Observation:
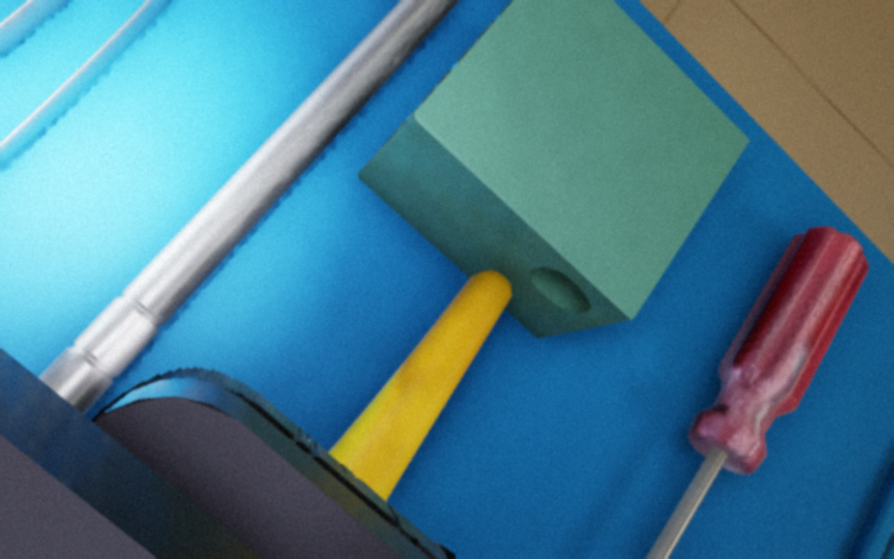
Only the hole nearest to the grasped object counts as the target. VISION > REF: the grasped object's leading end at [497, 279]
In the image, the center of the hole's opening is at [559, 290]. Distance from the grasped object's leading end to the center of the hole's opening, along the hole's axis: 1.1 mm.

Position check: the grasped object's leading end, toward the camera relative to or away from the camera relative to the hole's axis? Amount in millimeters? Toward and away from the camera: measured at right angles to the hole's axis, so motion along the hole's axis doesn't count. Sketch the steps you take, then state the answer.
Leading end at [497, 279], hole at [559, 290]
Gap along the axis ≈ 1.1 mm
Pushed straight in, it lands at [501, 274]
Its miss has a component of 21.8 px away from the camera
Scale that way ≈ 2.51 px/mm
Offset = 21.8 / 2.51 = 8.7 mm
So: Away, 8.7 mm
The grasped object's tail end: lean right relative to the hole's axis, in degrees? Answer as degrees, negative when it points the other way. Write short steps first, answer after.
Leading end at [497, 279]
30 mm back along its center line: [390, 423]
If it were straight, that would be at [389, 423]
The difference has a component of 0.0 px right
At about 6.52 px/mm, that's 0.0 / 6.52 = 0.0 mm
Its tail end leans asin(0.0 / 30) = 0° that way
So: 0
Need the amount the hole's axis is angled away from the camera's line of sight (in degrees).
65°
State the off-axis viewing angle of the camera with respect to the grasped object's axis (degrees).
66°
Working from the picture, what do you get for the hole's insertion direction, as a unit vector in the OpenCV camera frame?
[0.57, -0.74, 0.35]
